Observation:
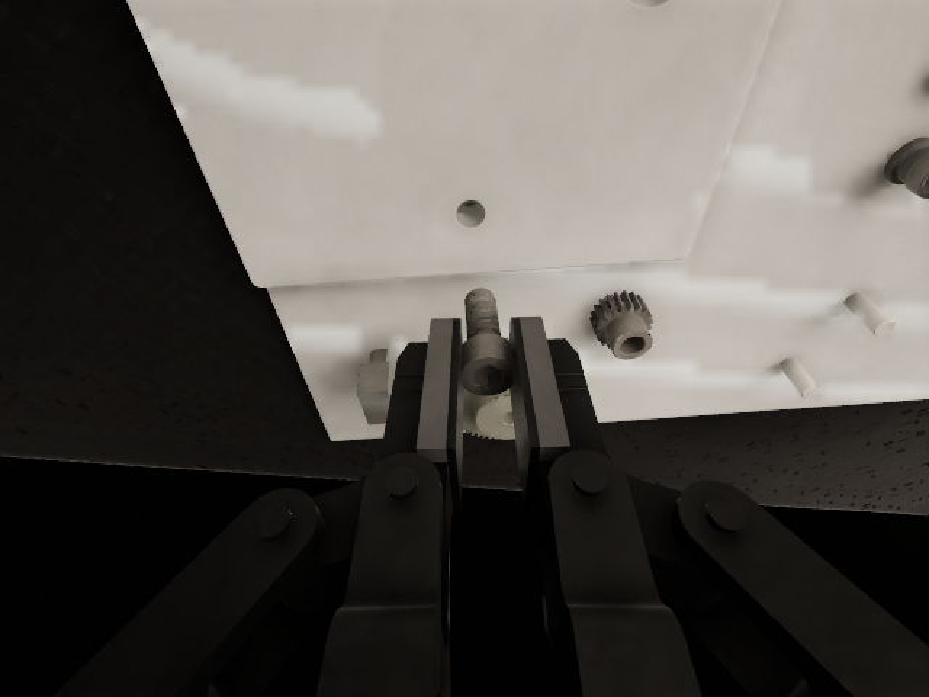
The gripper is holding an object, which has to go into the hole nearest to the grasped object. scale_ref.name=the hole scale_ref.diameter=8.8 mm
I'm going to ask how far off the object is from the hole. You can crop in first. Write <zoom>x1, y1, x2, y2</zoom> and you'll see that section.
<zoom>320, 180, 620, 480</zoom>
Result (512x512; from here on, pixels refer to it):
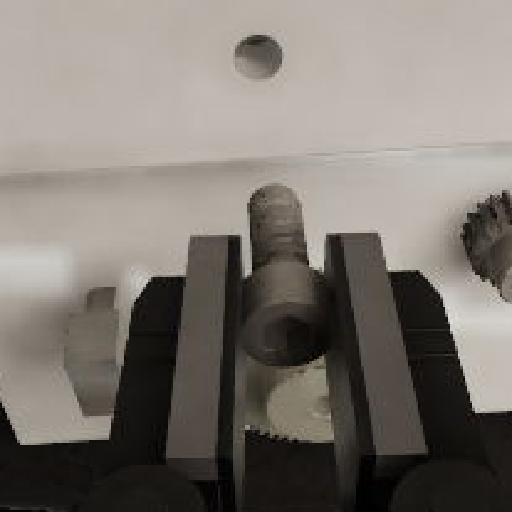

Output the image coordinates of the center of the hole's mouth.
(257, 58)

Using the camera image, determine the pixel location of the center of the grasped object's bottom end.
(274, 205)

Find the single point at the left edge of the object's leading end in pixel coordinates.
(247, 208)

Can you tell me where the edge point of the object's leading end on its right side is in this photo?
(300, 201)

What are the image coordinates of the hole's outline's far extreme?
(260, 80)

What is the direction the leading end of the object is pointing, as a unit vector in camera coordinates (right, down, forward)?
[-0.04, -0.69, 0.73]

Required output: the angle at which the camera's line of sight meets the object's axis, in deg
38°

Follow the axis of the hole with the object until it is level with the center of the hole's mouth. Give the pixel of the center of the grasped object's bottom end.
(258, 91)

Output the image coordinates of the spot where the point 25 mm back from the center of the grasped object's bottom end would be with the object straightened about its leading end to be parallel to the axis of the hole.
(289, 321)

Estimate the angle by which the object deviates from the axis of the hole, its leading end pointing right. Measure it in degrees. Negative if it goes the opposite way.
1

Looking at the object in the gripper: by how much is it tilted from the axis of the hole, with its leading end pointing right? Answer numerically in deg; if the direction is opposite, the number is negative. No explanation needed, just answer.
1

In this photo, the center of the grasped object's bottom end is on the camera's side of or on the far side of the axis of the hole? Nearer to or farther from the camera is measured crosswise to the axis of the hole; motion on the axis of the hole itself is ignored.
Far side

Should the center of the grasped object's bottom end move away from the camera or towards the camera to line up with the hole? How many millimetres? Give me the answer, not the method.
Towards, 7 mm

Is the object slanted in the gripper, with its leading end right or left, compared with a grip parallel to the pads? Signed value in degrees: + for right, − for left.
-3

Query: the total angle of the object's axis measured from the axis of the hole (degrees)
2°
